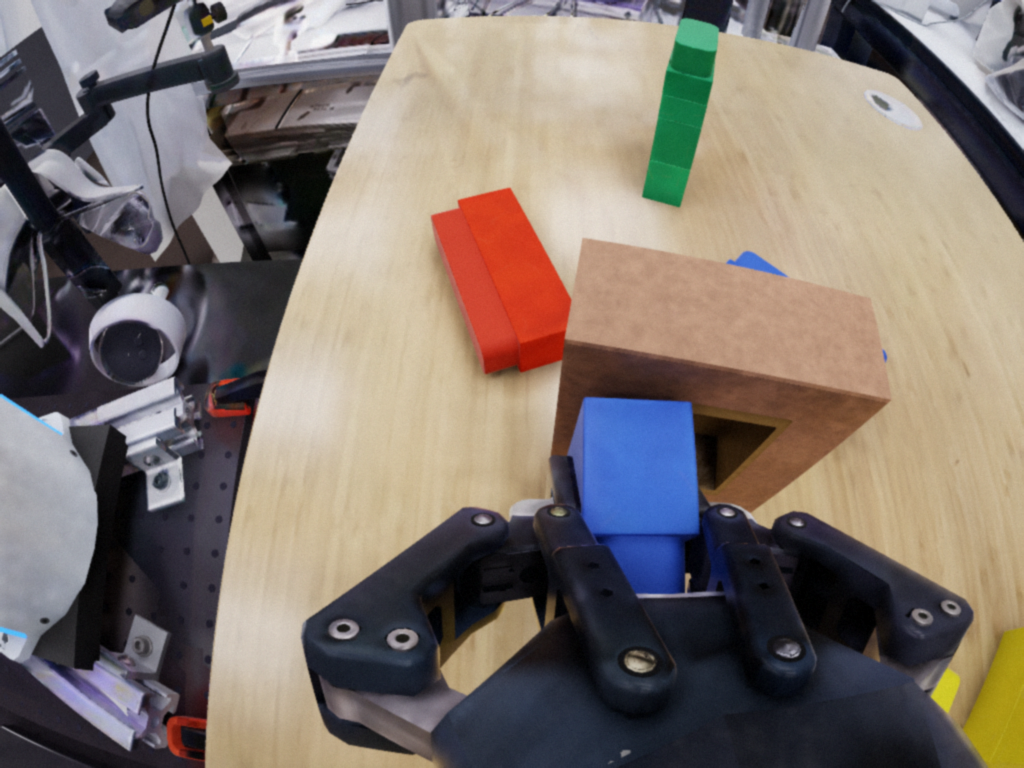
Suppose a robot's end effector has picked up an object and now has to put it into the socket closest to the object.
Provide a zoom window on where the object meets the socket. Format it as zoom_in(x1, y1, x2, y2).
zoom_in(410, 240, 880, 710)
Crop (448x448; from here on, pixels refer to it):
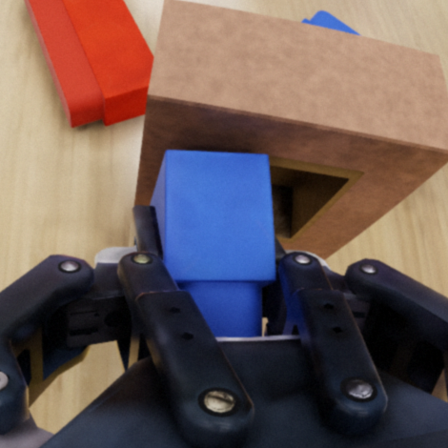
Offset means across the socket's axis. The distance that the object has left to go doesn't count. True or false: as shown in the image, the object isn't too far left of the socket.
False
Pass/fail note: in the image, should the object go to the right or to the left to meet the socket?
To the right
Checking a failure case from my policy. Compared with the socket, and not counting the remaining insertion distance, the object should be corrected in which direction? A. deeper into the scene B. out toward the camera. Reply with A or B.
A
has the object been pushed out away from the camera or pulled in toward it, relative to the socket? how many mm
pulled in toward the camera, 22 mm
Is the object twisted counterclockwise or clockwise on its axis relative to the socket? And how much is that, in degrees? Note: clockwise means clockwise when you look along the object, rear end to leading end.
Clockwise, 1°
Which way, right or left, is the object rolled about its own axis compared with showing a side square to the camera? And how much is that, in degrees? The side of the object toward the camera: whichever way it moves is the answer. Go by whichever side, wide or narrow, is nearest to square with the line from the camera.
Right, 11°
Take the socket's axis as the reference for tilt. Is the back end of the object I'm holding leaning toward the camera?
No.
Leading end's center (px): (199, 188)
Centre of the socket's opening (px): (278, 207)
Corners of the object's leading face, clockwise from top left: (165, 148), (269, 153), (222, 215), (147, 212)
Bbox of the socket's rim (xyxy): [221, 163, 350, 238]
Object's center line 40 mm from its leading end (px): (200, 302)
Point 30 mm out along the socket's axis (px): (273, 282)
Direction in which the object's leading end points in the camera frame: [0.06, -0.90, 0.43]
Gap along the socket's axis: 5 mm
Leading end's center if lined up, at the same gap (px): (277, 218)
